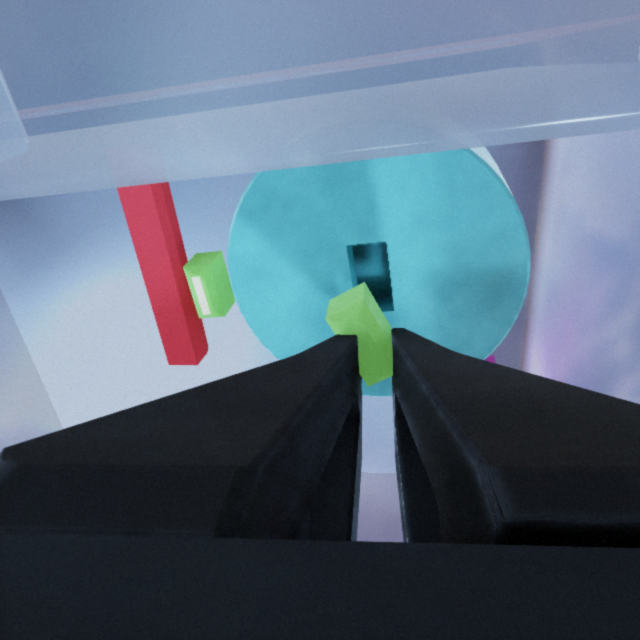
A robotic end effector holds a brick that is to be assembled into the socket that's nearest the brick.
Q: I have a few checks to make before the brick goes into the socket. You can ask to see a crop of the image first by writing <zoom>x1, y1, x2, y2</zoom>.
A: <zoom>250, 200, 470, 420</zoom>
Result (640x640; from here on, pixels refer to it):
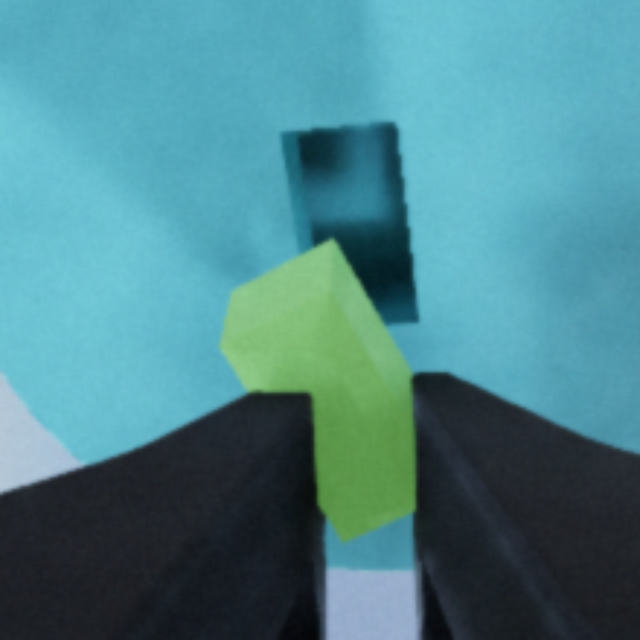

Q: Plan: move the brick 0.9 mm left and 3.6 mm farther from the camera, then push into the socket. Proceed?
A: Not yet. That move goes the wrong way. Swing the brick's back end 3 degrees left and 7 degrees farther from the camera, pivoting on its leading end. Turn it 22 degrees clockwise, as seen from its back end. Move the brick 0.9 mm left and 3.6 mm closer to the camera. Then push it straight in.
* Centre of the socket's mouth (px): (351, 230)
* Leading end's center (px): (339, 360)
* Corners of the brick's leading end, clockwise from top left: (231, 290), (333, 237), (444, 427), (344, 474)
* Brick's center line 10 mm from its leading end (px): (336, 424)
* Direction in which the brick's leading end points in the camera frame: [0.10, -0.40, 0.91]
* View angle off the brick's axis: 24 degrees
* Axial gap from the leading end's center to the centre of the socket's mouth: 13.2 mm
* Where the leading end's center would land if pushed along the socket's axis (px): (355, 273)
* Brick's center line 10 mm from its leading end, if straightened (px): (324, 439)
